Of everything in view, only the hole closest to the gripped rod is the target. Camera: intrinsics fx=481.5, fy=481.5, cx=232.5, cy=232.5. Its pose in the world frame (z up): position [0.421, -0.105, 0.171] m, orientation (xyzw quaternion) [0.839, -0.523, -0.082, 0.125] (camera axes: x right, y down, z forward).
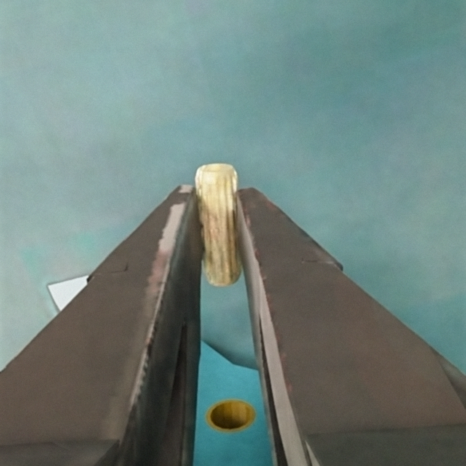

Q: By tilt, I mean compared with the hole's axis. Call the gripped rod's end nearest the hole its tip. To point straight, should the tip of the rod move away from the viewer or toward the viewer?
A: toward
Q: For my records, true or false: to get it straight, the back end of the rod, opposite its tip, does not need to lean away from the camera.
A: False
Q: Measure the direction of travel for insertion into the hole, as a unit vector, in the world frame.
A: [-0.87, -0.49, 0.00]
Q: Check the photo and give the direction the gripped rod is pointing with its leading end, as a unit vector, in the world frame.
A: [-0.87, -0.49, -0.08]
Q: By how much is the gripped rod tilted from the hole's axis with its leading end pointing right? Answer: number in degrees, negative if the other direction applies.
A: 0.4
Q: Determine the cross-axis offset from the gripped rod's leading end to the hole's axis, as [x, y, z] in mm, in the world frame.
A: [-0.2, 0.3, 0.0]
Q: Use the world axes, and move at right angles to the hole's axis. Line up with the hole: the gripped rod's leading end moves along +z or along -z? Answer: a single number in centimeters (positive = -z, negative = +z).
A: 0.00
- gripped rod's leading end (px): (223, 278)
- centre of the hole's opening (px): (230, 415)
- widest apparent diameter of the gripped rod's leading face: 37 px
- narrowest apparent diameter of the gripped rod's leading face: 17 px
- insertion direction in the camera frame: [0.05, 0.95, 0.30]
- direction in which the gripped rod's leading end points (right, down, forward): [0.06, 0.93, 0.37]
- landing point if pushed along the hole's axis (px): (232, 415)
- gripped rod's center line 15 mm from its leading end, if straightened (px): (219, 208)
